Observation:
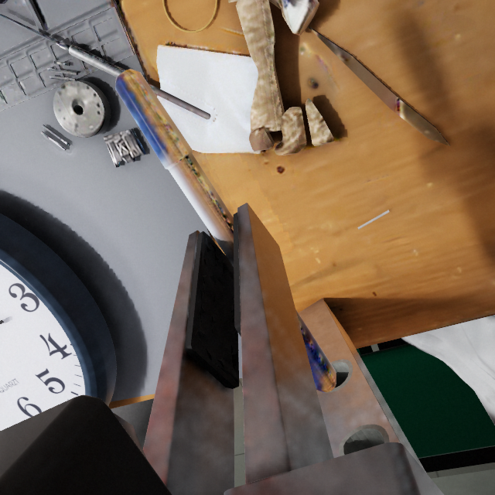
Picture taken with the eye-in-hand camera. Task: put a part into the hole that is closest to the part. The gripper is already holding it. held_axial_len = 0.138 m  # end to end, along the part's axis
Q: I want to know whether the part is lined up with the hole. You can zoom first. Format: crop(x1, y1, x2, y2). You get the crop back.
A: crop(220, 295, 420, 495)
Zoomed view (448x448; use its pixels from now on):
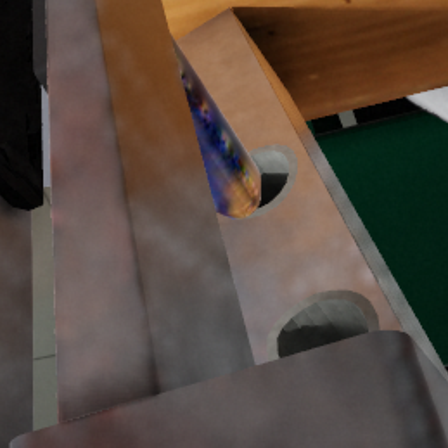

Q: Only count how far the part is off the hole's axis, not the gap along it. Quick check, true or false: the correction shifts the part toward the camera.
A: True

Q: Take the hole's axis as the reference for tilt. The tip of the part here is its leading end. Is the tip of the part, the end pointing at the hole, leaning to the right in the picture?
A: No

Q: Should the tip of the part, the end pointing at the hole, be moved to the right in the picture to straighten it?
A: Yes

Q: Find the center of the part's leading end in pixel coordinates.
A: (241, 202)

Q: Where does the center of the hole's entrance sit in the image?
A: (321, 340)

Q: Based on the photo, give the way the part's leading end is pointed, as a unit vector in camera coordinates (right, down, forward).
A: [0.52, 0.81, 0.28]

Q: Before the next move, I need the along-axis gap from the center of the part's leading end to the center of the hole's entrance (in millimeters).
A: 24.3

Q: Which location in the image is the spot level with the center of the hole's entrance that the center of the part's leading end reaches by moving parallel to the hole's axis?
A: (304, 287)
